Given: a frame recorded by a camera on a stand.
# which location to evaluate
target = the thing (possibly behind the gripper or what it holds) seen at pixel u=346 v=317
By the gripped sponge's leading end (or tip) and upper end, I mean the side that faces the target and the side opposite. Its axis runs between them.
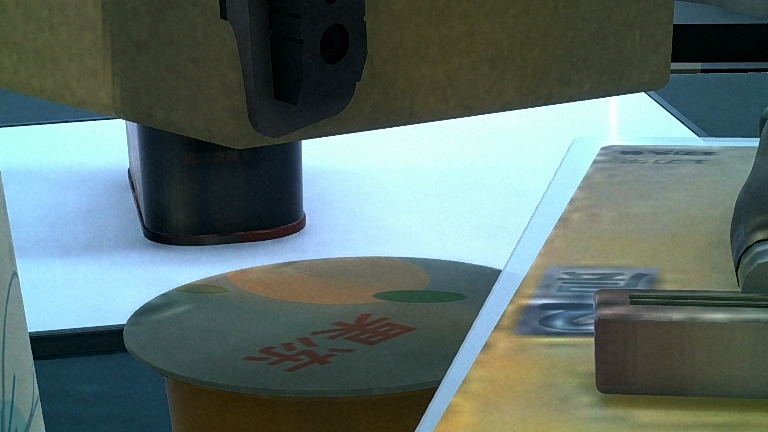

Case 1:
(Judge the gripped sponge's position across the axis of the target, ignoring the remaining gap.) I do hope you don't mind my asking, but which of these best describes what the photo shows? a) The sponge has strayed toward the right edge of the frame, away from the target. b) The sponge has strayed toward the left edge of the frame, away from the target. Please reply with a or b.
b

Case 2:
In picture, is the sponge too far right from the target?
No

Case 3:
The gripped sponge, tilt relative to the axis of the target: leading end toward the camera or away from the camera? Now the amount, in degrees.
toward, 3°

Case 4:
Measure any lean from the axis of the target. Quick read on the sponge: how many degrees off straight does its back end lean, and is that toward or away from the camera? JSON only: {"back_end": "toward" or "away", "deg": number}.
{"back_end": "away", "deg": 3}

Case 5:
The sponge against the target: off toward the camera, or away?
toward the camera

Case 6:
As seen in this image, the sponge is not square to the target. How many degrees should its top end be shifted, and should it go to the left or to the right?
6 degrees, to the left

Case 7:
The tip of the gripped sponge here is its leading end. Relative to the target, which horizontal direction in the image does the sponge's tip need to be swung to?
Right
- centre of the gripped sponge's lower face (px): [324, 87]
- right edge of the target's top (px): [570, 307]
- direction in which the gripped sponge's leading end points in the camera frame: [-0.06, 0.97, 0.21]
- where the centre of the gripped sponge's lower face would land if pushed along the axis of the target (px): [335, 320]
